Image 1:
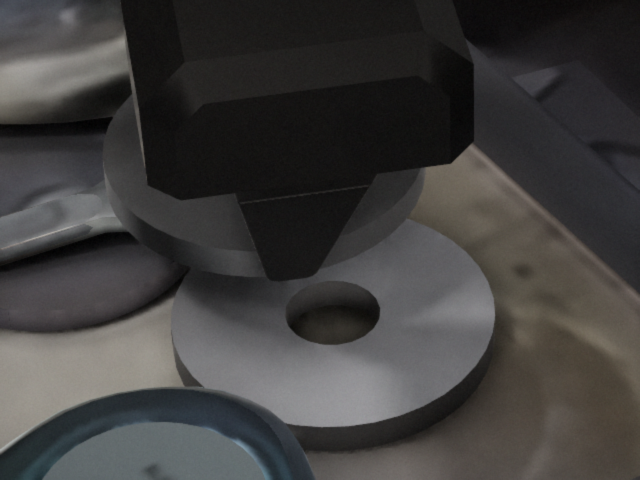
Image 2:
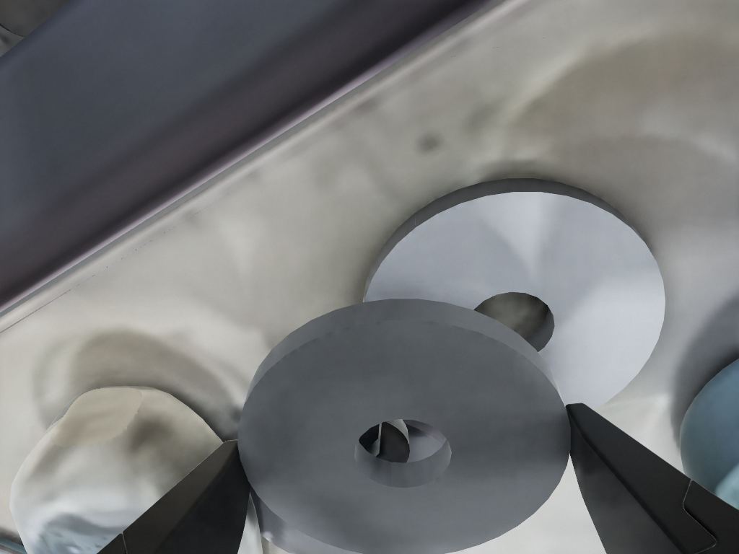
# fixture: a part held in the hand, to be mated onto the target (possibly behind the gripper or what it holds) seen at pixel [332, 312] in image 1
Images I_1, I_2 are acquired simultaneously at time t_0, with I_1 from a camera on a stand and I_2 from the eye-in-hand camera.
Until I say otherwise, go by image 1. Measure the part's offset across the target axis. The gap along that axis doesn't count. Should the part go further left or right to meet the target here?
right

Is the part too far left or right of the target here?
left

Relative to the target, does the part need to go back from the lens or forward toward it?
Forward toward the lens, 27 mm.

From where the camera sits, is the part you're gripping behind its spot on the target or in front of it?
Behind
